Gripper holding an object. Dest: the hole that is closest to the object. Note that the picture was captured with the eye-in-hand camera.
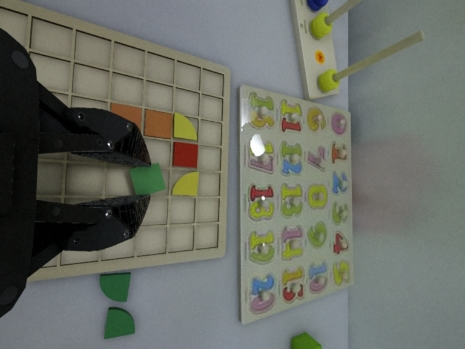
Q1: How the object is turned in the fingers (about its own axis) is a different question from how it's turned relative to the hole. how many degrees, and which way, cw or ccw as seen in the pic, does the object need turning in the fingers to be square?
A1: 16.3° cw
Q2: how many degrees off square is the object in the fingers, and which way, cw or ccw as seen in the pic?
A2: 16.3° ccw
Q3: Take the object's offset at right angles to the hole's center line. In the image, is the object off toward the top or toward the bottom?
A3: Top
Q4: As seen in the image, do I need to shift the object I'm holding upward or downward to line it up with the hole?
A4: downward
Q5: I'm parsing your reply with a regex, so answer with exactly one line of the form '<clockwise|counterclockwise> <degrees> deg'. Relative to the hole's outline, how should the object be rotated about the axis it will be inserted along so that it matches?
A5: clockwise 18.0 deg
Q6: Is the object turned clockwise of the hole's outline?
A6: No.
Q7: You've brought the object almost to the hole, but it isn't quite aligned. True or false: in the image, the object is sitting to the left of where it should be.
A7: True
